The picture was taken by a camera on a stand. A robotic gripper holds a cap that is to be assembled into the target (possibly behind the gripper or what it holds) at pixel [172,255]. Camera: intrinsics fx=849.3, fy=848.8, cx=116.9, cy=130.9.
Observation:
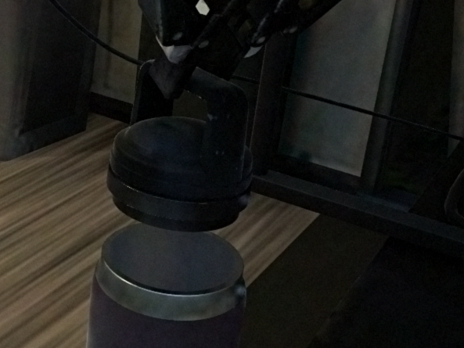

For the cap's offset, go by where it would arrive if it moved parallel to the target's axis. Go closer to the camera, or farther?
Closer.

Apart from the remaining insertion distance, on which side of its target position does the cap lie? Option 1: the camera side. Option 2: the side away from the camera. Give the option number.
2

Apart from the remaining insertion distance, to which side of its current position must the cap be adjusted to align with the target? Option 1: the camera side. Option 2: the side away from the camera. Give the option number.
1

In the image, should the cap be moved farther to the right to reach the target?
Yes

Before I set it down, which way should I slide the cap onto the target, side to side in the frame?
Right

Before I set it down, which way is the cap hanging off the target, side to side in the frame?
Left

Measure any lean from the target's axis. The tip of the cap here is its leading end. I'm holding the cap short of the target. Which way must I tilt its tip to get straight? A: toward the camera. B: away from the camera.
B

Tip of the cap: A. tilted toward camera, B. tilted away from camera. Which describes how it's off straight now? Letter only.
A
